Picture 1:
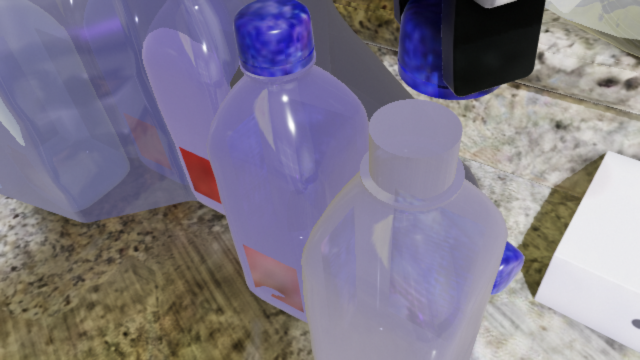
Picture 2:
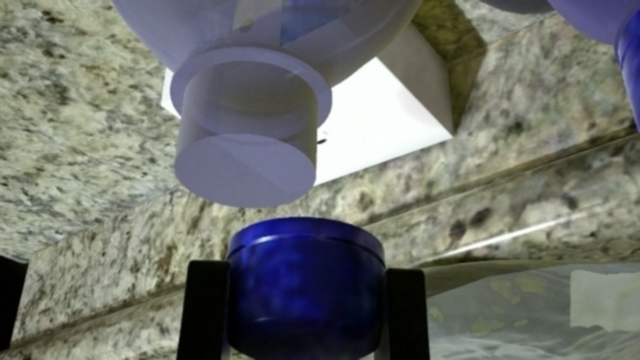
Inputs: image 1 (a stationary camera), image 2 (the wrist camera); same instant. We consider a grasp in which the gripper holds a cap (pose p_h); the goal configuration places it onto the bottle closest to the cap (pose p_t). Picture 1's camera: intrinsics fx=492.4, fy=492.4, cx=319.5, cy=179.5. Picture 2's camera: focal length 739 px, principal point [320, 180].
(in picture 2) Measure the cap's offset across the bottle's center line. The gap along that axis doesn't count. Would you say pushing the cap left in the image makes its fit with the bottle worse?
No

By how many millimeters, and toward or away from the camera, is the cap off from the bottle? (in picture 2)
15.1 mm away from the camera.

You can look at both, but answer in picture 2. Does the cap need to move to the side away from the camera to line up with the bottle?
No
